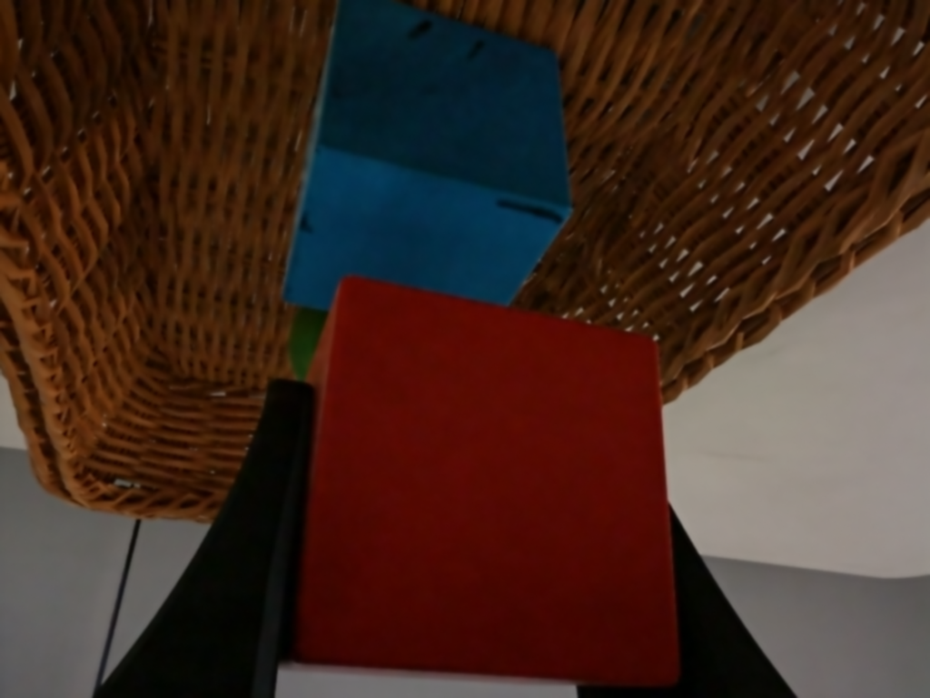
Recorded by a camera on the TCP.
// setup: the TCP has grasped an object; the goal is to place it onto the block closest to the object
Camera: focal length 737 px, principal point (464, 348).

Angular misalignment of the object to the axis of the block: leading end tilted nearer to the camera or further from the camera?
Nearer
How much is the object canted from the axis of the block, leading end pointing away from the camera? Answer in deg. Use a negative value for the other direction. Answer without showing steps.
-6.8
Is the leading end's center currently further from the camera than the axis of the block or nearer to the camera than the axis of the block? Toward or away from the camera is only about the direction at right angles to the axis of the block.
Nearer
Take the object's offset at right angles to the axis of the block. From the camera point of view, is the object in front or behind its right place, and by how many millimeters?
In front, 13 mm
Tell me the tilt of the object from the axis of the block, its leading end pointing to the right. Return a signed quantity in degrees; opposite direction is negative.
2.2
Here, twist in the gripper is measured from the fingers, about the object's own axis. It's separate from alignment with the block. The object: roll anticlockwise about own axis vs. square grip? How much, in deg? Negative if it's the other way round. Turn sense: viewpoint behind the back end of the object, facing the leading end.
-0.2
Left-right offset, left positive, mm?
-9 mm
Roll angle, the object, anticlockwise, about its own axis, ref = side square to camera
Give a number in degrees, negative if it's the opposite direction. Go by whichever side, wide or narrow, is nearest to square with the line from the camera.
-16.5
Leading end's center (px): (458, 366)
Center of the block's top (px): (414, 262)
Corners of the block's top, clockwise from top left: (314, 147), (575, 212), (485, 343), (279, 305)
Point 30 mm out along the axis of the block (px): (408, 387)
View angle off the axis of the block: 51.6°
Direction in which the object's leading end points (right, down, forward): [0.05, -0.90, 0.42]
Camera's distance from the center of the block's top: 15.7 cm
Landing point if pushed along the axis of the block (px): (460, 222)
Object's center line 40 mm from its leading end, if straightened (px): (456, 605)
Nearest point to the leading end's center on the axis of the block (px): (407, 400)
